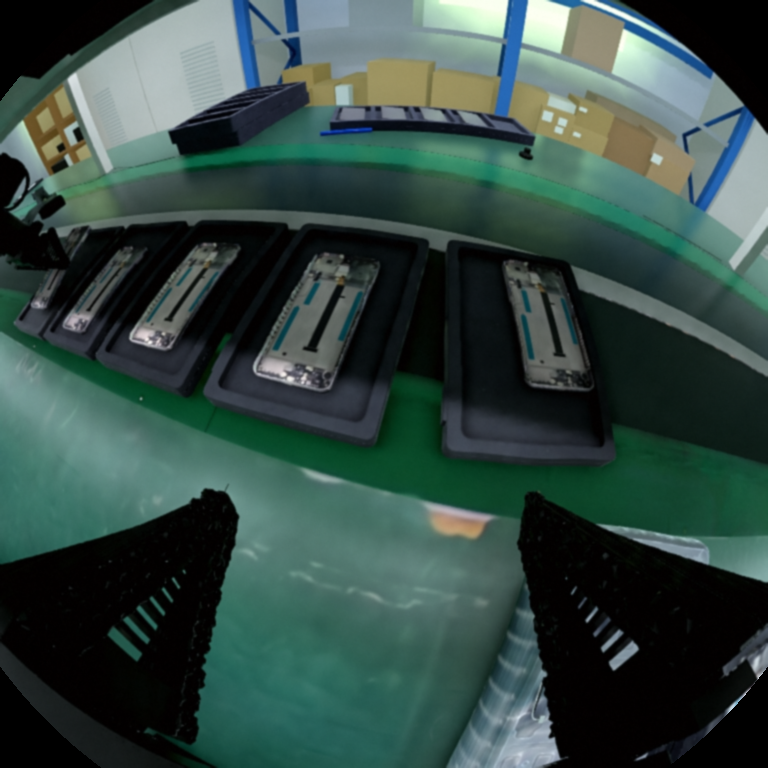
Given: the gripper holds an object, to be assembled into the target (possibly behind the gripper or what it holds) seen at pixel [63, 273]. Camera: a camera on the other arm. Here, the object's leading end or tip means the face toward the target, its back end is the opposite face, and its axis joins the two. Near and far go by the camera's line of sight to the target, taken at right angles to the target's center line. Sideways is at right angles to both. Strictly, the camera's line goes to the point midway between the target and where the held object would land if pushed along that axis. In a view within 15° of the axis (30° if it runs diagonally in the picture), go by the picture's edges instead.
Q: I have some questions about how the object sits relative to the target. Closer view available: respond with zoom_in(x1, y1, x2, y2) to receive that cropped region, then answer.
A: zoom_in(0, 190, 200, 390)
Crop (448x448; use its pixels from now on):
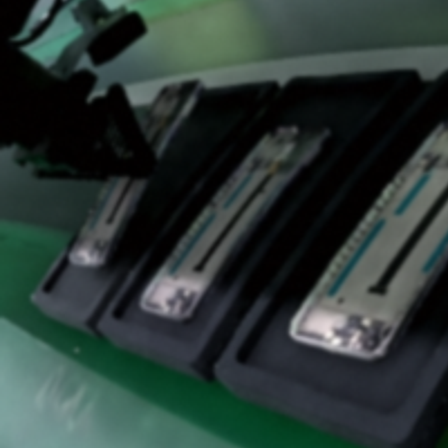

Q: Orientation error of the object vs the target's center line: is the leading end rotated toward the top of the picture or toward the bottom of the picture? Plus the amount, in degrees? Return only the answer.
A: 11° up

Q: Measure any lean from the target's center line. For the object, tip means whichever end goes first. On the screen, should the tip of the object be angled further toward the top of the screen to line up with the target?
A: No

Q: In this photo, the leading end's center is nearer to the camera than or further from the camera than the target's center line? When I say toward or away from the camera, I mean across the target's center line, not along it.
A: Nearer

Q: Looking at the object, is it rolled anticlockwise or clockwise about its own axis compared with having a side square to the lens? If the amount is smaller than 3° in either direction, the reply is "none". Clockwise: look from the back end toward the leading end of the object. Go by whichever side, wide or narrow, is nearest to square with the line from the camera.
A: Anticlockwise

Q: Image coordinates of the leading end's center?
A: (136, 172)

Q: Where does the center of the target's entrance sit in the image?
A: (142, 187)

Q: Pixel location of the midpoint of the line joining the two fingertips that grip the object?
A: (134, 171)

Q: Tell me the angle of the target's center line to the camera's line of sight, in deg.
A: 71

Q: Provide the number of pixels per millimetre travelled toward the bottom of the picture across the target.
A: 1.2

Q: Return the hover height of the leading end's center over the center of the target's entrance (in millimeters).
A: 22

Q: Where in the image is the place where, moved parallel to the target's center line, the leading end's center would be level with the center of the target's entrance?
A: (150, 191)
